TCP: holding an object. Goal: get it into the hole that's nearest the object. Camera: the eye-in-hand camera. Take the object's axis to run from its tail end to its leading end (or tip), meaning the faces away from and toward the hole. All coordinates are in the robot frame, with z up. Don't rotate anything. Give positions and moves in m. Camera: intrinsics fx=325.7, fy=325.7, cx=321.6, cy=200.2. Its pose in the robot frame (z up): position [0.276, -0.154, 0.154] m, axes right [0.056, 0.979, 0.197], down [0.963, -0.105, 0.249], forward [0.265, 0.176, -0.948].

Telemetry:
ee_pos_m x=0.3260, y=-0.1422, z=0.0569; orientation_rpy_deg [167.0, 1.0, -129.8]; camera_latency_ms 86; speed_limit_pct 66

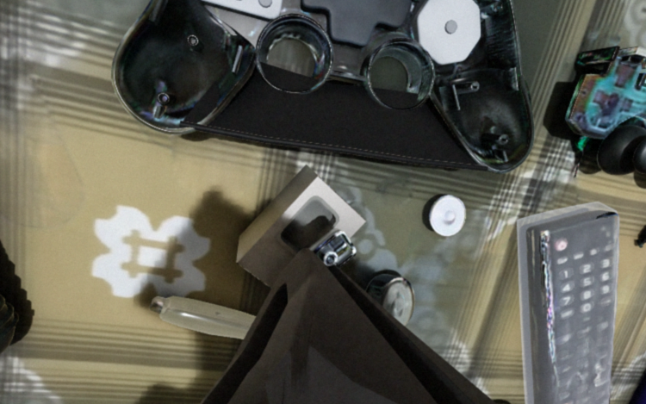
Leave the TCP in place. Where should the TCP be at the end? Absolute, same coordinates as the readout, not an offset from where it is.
x=0.3260, y=-0.1422, z=0.0569
